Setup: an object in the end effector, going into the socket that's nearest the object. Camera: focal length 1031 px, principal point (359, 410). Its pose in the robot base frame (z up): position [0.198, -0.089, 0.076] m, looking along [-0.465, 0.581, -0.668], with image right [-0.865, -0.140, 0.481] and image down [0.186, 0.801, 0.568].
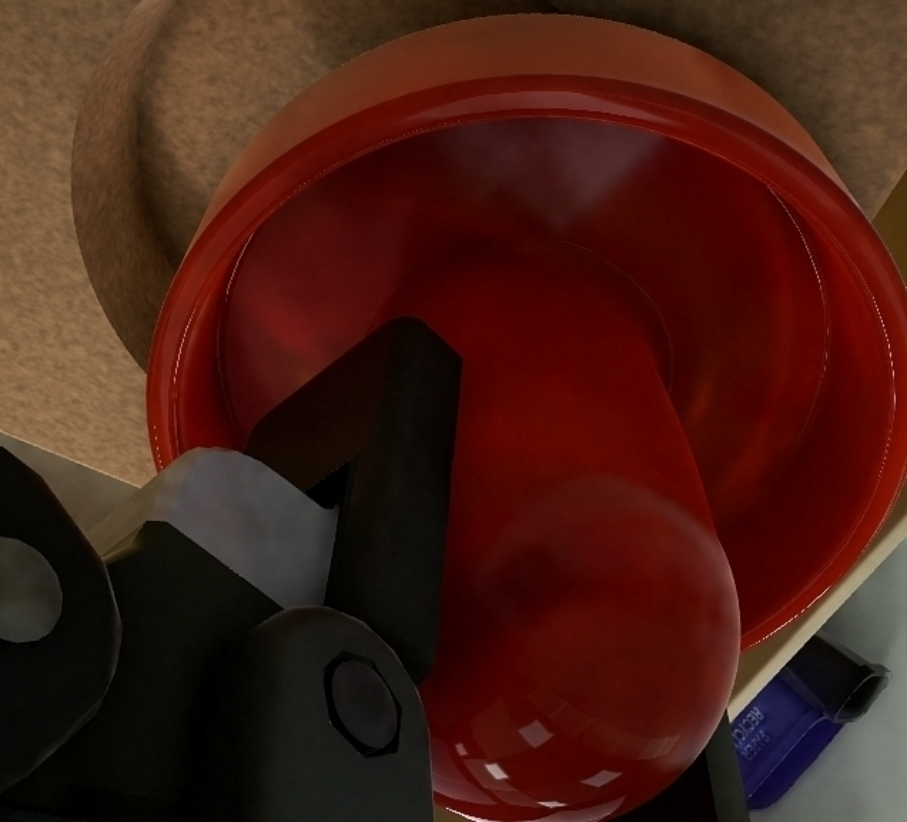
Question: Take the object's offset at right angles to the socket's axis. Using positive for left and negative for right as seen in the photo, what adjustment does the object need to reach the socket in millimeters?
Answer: +22 mm

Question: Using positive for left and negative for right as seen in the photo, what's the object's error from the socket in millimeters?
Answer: -22 mm

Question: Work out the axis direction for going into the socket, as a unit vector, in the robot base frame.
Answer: [-0.68, 0.00, -0.73]

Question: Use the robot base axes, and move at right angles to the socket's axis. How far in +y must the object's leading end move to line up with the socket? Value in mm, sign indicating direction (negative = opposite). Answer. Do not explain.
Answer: -1

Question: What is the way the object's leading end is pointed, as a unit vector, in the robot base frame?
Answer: [-0.57, 0.01, -0.82]

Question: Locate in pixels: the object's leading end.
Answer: (511, 352)

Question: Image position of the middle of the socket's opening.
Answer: (350, 252)

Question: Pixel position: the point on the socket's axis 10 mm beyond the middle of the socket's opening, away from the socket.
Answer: (330, 287)

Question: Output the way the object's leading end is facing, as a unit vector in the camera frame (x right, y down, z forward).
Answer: [0.09, -0.57, 0.82]

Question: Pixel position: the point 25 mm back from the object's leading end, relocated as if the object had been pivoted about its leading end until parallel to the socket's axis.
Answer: (480, 484)

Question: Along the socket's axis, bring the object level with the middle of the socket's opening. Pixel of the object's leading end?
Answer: (523, 301)
